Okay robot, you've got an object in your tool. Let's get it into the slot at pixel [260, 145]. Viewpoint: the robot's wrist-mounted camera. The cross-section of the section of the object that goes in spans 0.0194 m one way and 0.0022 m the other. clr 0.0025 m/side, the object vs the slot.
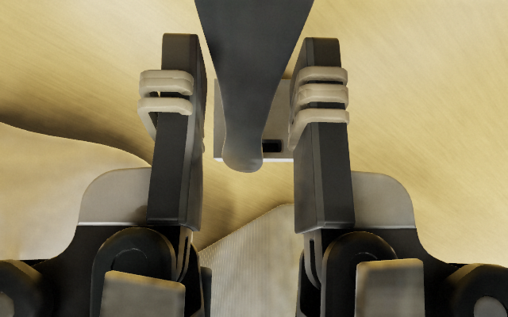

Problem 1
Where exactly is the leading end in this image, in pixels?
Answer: (242,170)
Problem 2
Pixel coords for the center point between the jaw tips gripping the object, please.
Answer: (247,63)
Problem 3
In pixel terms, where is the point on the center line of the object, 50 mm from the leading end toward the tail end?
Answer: (243,144)
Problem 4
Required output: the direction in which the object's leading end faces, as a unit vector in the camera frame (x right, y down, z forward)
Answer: [-0.05, 0.25, 0.97]
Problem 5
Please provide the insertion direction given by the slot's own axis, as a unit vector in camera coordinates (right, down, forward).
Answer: [-0.02, 0.06, 1.00]
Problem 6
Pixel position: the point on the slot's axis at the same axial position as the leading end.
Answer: (260,145)
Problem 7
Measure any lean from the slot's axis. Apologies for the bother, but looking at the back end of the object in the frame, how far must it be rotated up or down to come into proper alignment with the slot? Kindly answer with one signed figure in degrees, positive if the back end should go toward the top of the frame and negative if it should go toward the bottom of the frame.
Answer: -11°
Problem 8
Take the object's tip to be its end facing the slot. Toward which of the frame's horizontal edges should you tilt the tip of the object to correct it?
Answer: Toward the top edge
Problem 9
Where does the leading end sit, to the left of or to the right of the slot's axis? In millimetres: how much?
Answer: Left, 10.0 mm
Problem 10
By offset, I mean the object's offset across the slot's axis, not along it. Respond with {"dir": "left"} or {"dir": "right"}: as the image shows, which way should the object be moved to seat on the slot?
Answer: {"dir": "right"}
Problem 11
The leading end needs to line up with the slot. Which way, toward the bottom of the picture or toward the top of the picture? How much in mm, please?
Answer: Up, 14.0 mm
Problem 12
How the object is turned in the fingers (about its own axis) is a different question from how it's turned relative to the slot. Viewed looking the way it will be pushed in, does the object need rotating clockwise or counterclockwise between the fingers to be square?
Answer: counterclockwise
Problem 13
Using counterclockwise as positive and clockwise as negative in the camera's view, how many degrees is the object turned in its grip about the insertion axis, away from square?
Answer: -9°
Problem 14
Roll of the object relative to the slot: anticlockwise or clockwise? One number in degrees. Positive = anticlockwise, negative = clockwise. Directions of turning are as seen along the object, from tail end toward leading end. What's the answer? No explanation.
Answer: -9
